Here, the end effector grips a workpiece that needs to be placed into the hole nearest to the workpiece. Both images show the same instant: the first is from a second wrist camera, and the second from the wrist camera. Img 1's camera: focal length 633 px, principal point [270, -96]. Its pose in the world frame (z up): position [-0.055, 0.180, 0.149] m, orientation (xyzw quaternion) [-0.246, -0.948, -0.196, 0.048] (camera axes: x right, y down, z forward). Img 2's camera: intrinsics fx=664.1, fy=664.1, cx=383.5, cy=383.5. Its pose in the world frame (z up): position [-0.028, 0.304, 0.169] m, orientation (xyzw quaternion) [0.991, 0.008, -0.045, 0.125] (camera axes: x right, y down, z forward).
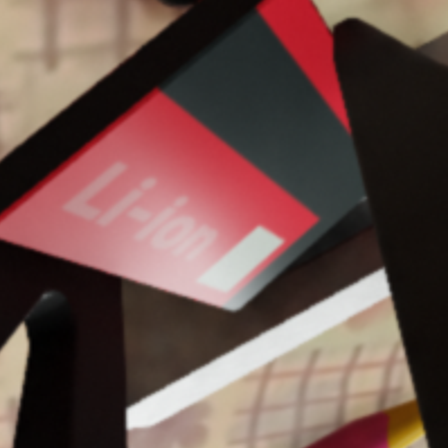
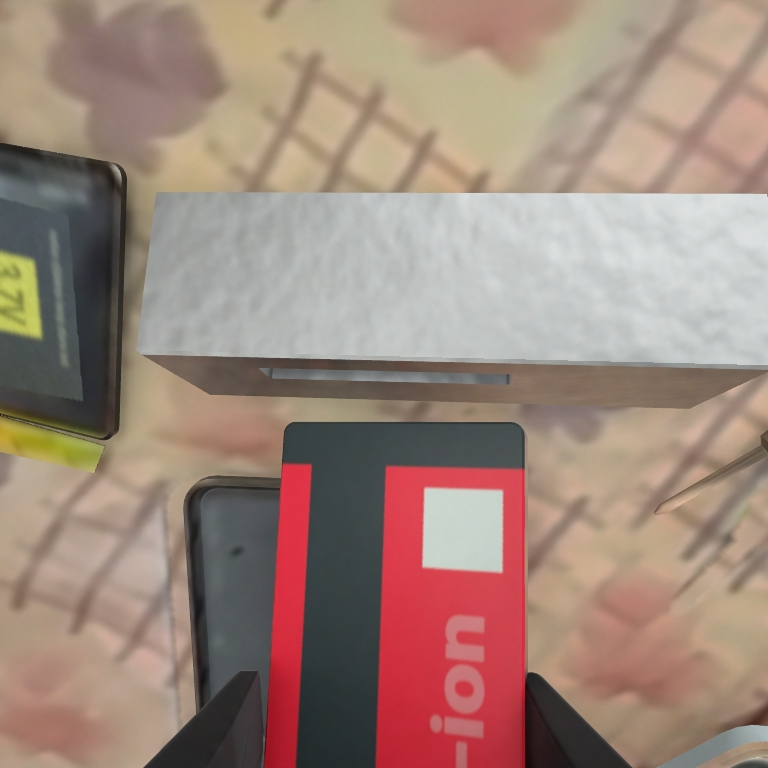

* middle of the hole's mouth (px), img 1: [338, 216]
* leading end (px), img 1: [314, 219]
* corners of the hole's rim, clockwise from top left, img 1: [235, 248], [423, 144], [445, 183], [249, 291]
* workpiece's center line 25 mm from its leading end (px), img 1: [265, 181]
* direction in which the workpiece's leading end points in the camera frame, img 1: [0.34, 0.59, 0.74]
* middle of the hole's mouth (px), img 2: [385, 376]
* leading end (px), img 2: [402, 423]
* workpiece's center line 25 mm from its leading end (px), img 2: [397, 585]
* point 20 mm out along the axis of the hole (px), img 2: [380, 499]
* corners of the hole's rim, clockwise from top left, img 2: [257, 367], [514, 374], [509, 384], [269, 378]
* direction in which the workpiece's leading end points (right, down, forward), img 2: [0.03, -0.99, 0.17]
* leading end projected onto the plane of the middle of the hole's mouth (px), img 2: [404, 376]
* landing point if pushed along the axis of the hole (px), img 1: [325, 227]
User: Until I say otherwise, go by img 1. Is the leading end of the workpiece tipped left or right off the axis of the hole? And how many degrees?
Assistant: 1.2° right
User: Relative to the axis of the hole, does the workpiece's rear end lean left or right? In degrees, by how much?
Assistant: 1.2° left
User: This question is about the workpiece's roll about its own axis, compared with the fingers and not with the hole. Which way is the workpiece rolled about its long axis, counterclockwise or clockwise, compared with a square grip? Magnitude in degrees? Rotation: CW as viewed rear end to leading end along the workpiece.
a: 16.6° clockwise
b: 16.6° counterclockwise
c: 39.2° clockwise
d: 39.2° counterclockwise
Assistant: b
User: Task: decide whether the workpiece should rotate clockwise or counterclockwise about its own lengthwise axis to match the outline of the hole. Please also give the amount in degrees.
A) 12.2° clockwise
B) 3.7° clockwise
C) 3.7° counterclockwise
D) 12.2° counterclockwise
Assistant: A
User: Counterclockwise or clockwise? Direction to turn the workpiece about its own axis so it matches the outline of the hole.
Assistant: clockwise
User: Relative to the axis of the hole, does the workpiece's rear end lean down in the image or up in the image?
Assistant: up
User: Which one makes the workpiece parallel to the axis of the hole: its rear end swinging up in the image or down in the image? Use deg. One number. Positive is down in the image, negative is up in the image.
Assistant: 2.1
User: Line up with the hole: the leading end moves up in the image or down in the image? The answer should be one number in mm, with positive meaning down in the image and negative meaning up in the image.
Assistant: -1.7
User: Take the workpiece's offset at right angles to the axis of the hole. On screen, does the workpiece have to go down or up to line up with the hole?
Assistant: Up
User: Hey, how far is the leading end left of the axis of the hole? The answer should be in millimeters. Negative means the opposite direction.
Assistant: 2.6
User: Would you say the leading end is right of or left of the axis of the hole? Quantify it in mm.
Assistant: 2.6 mm left
